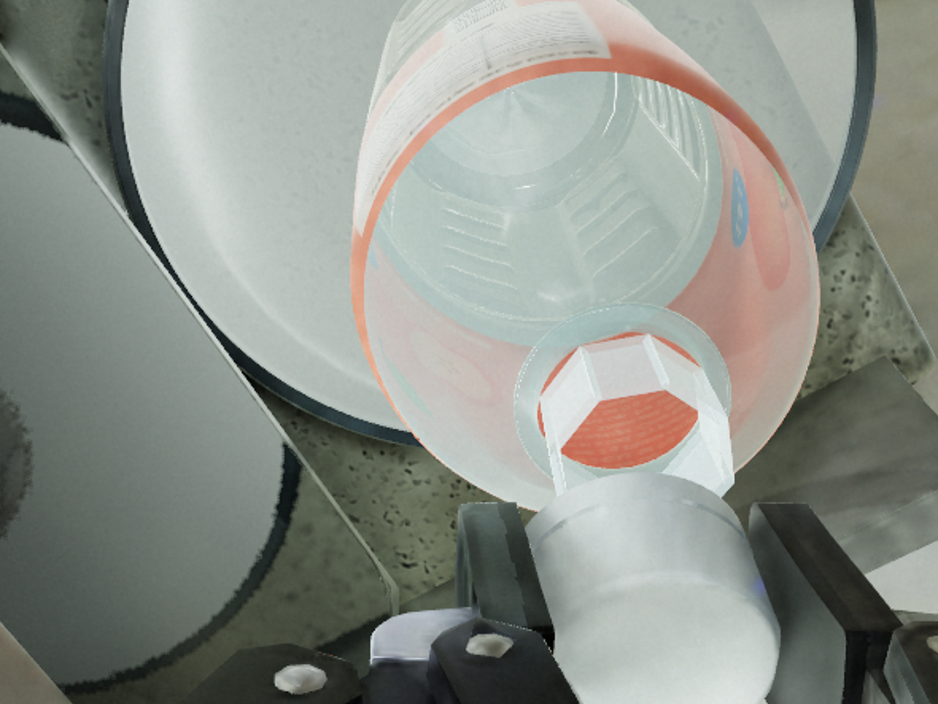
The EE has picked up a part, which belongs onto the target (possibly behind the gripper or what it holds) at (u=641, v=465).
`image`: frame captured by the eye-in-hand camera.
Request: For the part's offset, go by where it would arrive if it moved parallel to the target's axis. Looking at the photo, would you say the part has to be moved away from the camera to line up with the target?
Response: No
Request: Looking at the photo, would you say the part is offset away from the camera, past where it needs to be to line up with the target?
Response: Yes
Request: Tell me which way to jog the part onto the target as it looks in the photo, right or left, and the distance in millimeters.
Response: Right, 5.5 millimeters
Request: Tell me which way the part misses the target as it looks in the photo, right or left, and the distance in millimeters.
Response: Left, 5.5 millimeters
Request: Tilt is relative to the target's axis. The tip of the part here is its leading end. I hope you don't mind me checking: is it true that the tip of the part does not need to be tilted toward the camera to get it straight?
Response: Yes
